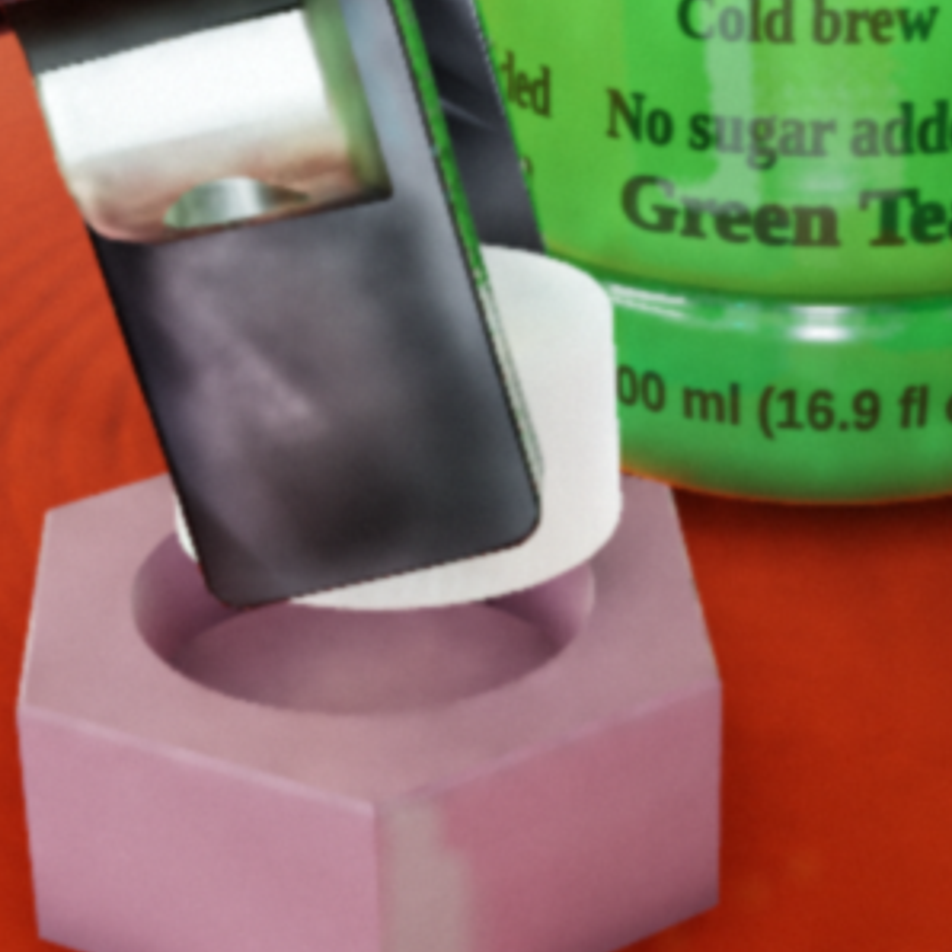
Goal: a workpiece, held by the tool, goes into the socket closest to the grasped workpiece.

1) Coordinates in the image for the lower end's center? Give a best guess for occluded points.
(398, 525)
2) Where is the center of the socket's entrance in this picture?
(361, 586)
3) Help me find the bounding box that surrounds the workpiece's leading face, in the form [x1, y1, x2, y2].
[179, 447, 621, 615]
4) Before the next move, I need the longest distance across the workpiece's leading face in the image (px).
442 px
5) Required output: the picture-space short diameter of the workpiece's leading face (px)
167 px
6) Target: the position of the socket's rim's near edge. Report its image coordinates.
(364, 714)
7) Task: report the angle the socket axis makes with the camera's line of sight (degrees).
59°
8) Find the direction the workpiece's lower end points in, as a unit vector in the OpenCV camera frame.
[0.07, 0.96, 0.28]
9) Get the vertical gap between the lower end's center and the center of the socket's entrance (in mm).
4.3 mm
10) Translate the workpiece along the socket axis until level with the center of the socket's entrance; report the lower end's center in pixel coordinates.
(400, 579)
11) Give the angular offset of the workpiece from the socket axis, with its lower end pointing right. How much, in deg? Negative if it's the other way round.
1
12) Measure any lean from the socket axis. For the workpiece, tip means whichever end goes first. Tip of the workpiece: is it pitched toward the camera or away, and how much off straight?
Toward, 7°
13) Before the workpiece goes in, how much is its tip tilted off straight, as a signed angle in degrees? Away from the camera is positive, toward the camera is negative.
-7°
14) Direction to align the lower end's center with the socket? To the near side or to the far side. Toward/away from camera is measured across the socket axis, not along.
Near side
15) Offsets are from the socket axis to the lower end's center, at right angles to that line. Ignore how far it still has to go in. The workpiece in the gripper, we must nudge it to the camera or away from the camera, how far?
To the camera, 0.8 mm.
